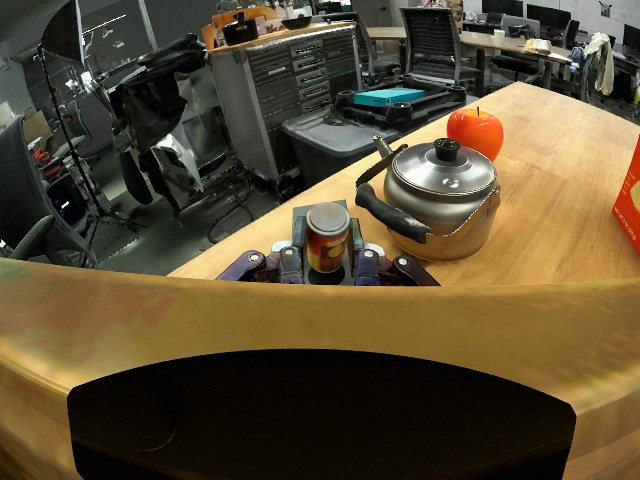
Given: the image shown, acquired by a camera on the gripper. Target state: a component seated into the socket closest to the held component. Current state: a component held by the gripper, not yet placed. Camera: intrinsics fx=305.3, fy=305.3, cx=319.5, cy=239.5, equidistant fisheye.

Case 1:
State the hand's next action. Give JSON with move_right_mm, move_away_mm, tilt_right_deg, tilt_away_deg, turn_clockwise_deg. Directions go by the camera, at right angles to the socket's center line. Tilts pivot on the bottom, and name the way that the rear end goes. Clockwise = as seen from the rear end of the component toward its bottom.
{"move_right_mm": -2.0, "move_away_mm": -12.9, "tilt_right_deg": -7, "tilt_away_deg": 15, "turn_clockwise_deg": 0}

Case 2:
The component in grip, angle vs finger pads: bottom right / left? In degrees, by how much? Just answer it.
0°

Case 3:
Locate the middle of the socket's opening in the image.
(326, 274)

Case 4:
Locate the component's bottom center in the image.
(325, 257)

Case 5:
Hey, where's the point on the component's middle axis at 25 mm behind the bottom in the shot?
(326, 239)

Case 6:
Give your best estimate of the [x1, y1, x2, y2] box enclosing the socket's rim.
[307, 260, 345, 289]

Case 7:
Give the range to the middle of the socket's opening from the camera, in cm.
22.4 cm

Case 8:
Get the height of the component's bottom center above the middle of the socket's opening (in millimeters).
3.7

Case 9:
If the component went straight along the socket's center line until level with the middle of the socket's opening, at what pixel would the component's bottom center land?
(326, 261)
